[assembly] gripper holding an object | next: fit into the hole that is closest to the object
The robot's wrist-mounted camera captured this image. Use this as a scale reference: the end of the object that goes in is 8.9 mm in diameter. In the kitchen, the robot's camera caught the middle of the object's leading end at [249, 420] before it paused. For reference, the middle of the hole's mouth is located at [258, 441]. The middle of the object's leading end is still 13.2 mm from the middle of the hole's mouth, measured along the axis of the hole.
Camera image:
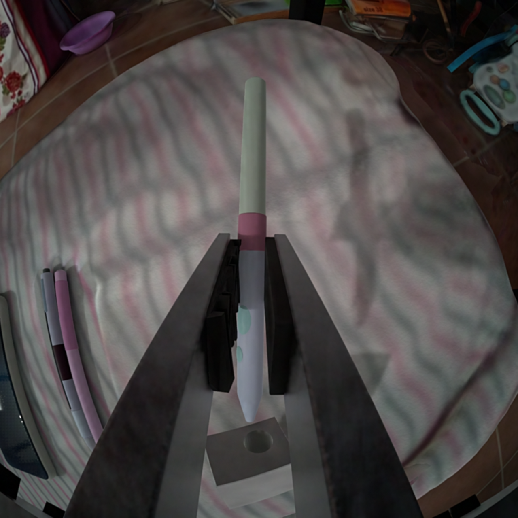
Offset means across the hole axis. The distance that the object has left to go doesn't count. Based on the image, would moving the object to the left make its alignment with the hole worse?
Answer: Yes
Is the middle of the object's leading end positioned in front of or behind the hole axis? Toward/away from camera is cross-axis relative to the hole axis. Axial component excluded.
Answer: behind
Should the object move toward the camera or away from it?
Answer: toward
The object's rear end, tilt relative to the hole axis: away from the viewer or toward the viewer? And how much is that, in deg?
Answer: away, 21°
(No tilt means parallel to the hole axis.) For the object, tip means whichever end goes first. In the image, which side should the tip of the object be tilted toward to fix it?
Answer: Right
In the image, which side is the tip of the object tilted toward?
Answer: Left
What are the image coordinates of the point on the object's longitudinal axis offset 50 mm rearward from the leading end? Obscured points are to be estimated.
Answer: [251, 287]
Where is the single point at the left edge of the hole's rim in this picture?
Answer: [243, 442]
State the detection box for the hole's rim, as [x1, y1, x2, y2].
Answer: [243, 430, 272, 453]
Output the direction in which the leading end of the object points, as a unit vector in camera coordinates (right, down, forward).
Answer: [-0.02, 1.00, -0.04]
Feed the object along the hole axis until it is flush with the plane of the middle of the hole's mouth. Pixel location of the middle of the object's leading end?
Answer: [252, 437]
